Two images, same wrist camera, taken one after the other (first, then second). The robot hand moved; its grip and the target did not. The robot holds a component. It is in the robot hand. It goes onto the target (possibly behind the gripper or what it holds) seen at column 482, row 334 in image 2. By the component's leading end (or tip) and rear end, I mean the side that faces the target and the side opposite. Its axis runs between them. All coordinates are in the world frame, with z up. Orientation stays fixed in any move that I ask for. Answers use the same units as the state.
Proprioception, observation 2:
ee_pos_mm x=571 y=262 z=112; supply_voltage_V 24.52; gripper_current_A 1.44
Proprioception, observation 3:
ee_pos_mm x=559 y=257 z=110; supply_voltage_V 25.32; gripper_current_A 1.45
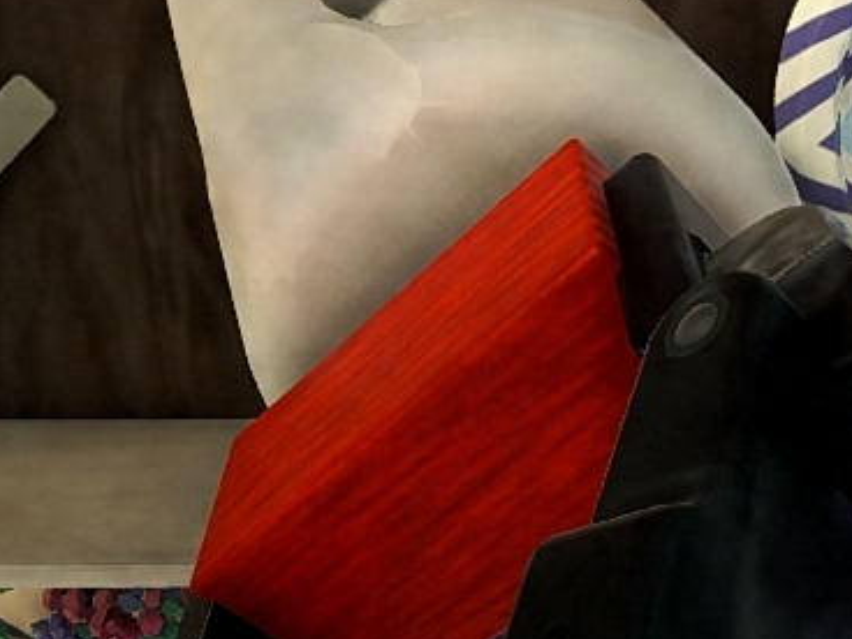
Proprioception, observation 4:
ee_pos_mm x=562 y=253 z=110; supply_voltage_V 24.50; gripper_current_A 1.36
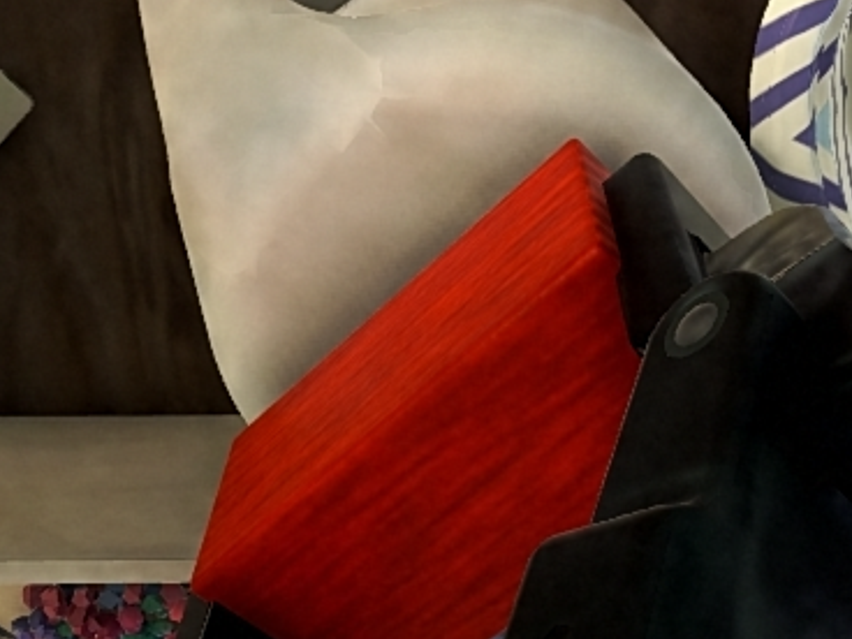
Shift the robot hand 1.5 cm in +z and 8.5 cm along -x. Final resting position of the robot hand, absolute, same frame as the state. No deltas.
x=477 y=253 z=125

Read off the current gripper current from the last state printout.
1.36 A

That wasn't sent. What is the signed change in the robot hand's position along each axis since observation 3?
x=3 y=-4 z=0
